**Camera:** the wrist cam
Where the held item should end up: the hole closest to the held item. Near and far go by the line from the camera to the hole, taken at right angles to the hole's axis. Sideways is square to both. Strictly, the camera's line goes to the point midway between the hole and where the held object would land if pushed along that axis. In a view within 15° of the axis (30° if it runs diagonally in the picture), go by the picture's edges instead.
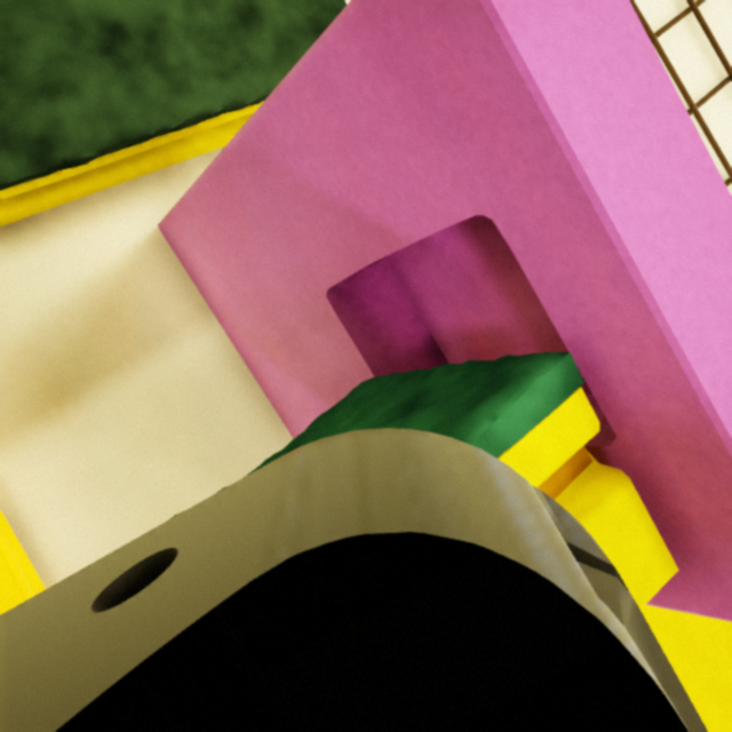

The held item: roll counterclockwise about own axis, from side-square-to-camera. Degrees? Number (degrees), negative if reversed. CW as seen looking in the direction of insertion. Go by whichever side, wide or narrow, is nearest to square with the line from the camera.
-23
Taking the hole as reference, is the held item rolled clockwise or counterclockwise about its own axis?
clockwise
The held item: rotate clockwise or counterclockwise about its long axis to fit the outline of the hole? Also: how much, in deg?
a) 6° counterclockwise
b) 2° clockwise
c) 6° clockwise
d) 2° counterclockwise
d
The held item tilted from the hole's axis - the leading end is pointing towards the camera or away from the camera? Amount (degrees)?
0°
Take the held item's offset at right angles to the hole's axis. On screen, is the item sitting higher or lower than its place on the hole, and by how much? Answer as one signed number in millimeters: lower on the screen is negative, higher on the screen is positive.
-20.8 mm
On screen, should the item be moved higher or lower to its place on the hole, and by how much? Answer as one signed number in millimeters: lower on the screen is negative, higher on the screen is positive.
+20.8 mm
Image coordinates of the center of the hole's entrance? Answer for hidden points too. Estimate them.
(447, 354)
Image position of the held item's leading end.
(508, 451)
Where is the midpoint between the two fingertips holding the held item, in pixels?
(356, 647)
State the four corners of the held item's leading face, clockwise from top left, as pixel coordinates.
(374, 370), (571, 343), (690, 563), (466, 524)
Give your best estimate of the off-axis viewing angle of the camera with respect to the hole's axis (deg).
61
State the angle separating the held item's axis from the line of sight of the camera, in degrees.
62
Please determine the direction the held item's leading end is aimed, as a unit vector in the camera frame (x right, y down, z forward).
[0.74, -0.53, 0.41]
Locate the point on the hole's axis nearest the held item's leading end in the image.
(438, 360)
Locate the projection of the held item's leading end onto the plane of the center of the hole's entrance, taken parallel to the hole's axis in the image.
(517, 444)
